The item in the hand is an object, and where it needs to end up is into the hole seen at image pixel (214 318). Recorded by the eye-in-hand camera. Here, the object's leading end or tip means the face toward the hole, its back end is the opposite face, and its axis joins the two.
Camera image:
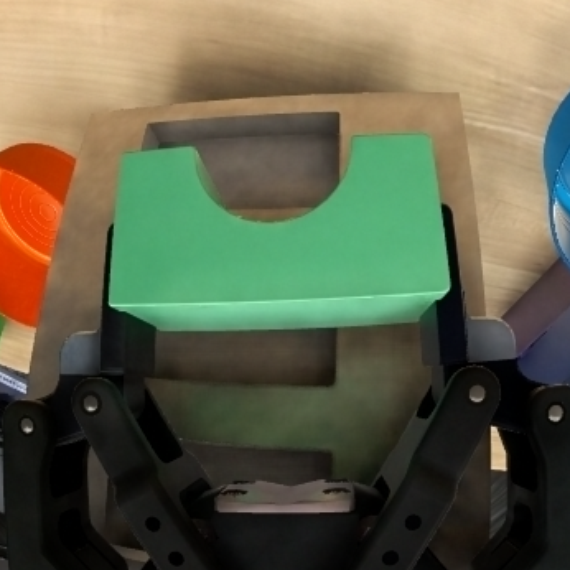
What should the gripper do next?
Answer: Tilt the object's back end 3 degrees left and 6 degrees toward the top of the picture, pivoting on its leading end. Turn it 4 degrees clockwise, as seen from its back end. Shift the object 25.0 mm left and 12.3 mm toward the bottom of the picture. Then push it straight in.

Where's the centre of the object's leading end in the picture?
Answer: (287, 263)

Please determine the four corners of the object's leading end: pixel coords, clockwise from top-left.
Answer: (166, 208), (409, 195), (422, 323), (160, 332)

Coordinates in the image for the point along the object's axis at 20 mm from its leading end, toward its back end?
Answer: (279, 241)

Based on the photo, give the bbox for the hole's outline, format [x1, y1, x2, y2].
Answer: [98, 258, 338, 387]

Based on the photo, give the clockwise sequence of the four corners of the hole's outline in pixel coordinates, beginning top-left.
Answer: (117, 258), (338, 258), (335, 387), (98, 373)

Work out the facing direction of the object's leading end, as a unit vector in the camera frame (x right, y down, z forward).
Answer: [0.08, 0.31, 0.95]

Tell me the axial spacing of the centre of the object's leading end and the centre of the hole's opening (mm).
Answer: 13.6

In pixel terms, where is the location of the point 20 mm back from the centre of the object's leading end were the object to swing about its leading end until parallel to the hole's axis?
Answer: (275, 234)

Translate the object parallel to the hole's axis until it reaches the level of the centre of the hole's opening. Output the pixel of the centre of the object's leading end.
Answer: (293, 279)

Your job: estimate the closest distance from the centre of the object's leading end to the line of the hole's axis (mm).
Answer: 27.8
